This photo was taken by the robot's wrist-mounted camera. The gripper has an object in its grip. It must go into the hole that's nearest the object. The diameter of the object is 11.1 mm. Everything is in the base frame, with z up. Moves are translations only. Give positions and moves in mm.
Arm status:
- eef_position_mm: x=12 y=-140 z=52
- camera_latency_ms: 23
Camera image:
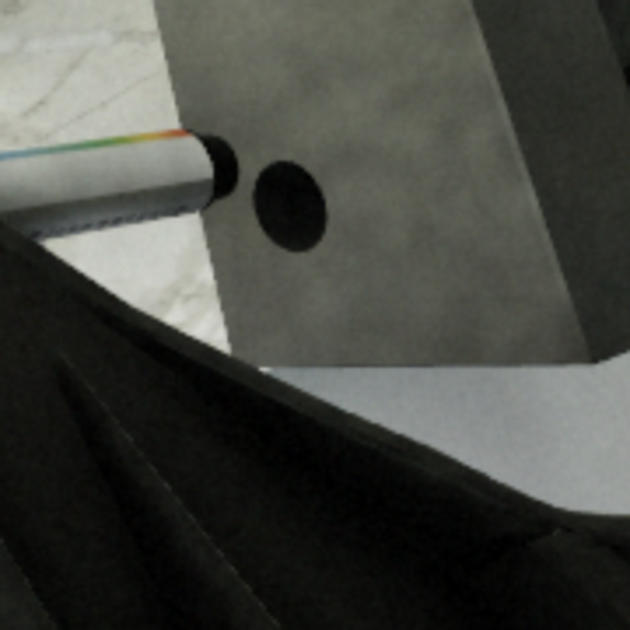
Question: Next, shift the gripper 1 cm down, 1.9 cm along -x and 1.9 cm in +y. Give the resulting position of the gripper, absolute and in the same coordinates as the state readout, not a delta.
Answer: x=-7 y=-121 z=42
